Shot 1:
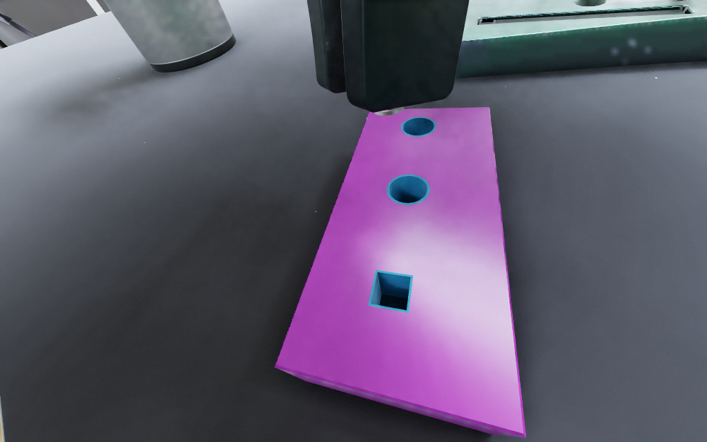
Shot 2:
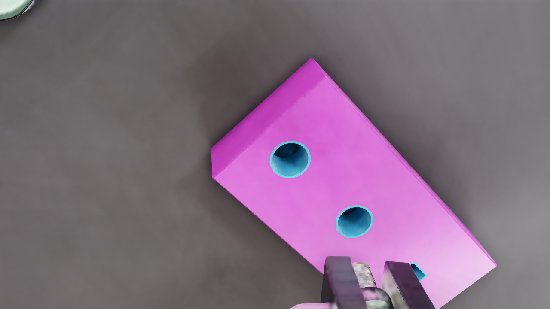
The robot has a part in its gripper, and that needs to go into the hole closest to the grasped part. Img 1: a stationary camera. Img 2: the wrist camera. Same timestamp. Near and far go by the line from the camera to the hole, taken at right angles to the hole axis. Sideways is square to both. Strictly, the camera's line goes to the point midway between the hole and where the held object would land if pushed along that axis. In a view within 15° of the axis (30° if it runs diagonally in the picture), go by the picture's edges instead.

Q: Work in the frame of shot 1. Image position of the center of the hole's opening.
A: [407, 188]
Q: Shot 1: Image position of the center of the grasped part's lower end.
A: [387, 108]
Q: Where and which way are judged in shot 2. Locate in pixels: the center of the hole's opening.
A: [354, 221]
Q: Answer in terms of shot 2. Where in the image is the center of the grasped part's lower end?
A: [357, 273]
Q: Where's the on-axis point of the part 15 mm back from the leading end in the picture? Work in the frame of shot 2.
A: [367, 303]
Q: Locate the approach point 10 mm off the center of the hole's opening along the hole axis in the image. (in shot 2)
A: [362, 238]
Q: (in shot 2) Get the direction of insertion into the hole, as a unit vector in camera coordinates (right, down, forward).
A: [-0.12, -0.42, 0.90]
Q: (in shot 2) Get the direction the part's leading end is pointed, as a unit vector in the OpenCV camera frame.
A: [-0.04, -0.36, 0.93]
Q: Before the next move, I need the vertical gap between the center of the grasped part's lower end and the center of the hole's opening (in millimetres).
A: 25 mm
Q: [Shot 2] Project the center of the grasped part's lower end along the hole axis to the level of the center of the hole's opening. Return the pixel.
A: [339, 227]
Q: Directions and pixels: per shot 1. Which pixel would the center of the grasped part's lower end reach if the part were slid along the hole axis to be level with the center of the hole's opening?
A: [392, 183]
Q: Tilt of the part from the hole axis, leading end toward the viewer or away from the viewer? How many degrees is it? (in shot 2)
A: Away, 6 degrees
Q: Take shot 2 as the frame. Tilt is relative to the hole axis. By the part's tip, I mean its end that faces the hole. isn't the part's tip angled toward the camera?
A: no
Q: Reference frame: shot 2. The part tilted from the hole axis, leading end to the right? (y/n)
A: Yes
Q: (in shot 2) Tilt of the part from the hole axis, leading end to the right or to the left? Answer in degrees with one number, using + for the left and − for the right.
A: -3
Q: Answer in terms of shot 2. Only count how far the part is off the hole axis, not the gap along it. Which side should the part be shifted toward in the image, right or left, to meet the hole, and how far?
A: Right, 6 mm
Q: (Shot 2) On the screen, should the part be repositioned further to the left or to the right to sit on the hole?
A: It should be repositioned further to the right.
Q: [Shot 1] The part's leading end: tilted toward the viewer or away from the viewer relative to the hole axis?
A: Toward
